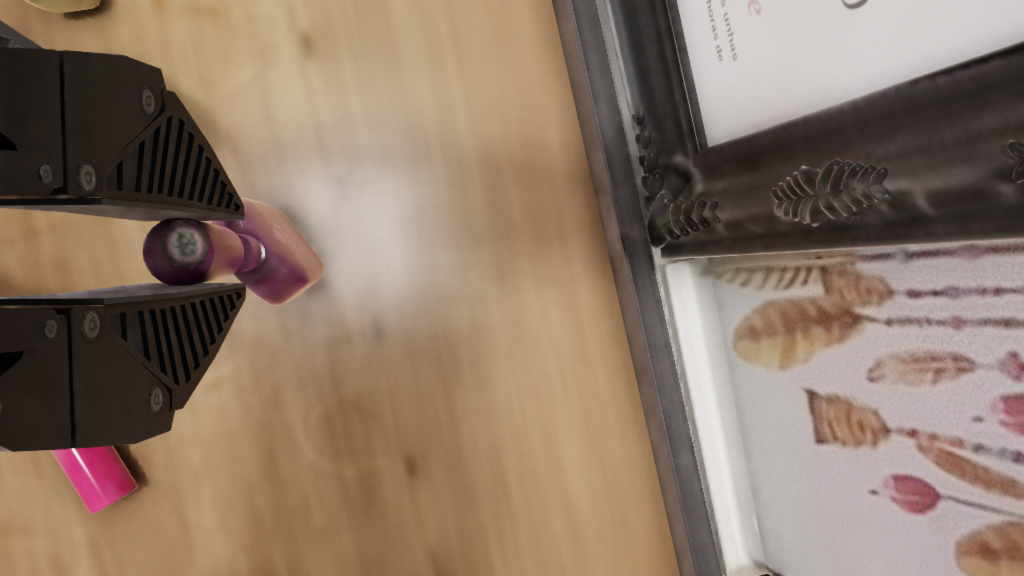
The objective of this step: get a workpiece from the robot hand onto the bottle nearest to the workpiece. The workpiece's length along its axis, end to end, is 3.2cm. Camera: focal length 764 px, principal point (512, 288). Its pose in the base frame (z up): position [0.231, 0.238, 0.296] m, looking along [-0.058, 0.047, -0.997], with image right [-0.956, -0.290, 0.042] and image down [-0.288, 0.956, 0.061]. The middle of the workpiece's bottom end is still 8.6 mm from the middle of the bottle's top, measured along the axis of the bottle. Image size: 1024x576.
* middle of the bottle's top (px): (234, 253)
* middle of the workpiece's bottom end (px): (218, 252)
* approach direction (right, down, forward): [-0.04, -0.06, 1.00]
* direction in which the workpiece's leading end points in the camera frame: [-0.05, -0.04, 1.00]
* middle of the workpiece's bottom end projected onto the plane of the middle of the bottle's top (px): (227, 252)

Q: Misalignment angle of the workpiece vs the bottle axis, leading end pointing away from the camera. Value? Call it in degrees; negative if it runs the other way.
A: 1

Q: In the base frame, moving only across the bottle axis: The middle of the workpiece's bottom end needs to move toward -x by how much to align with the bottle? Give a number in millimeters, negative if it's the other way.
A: 2

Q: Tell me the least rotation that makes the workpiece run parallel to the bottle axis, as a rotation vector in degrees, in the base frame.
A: [-1, 0, 0]

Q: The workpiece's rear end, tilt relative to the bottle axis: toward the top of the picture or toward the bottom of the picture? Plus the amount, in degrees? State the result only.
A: 1° up

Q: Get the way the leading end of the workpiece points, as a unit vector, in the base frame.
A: [0.00, 0.02, -1.00]

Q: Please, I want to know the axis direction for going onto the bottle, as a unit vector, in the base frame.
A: [0.00, 0.00, -1.00]

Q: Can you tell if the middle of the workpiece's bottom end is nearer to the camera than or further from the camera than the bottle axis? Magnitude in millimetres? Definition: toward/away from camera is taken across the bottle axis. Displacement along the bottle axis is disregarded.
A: 2 mm further

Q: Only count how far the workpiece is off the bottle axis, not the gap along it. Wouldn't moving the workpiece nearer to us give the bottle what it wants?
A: Yes
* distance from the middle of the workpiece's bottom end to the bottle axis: 2 mm
